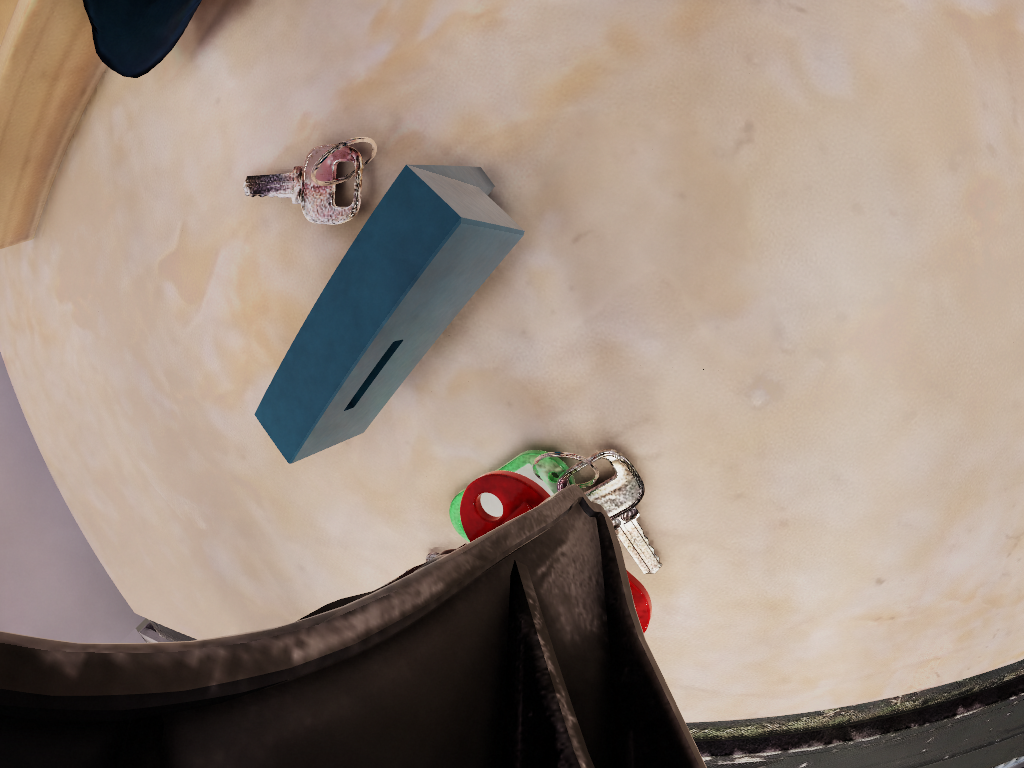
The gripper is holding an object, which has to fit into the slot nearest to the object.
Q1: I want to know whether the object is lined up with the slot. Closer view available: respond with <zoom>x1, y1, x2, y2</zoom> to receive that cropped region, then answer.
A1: <zoom>240, 240, 560, 560</zoom>
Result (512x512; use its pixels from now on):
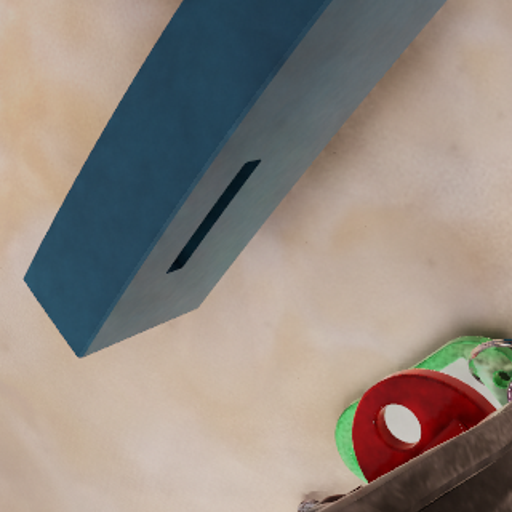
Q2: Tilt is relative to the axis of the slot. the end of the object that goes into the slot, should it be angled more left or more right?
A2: right
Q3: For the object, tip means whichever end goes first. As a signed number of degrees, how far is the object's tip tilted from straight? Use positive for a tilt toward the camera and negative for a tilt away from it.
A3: -4°
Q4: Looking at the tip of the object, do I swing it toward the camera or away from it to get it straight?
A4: Toward
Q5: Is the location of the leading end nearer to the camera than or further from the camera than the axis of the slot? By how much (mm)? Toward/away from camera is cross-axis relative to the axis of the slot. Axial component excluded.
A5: 2.4 mm nearer
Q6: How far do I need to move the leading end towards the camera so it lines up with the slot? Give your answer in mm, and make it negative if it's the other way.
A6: -2.4
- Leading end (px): (368, 389)
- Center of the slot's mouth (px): (211, 218)
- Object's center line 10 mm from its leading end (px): (422, 443)
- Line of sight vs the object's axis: 83°
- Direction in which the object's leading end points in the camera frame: [-0.71, -0.68, 0.19]
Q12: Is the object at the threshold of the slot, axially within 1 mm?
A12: No
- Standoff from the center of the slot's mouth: 32.8 mm
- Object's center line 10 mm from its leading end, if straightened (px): (419, 446)
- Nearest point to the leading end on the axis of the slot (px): (362, 396)
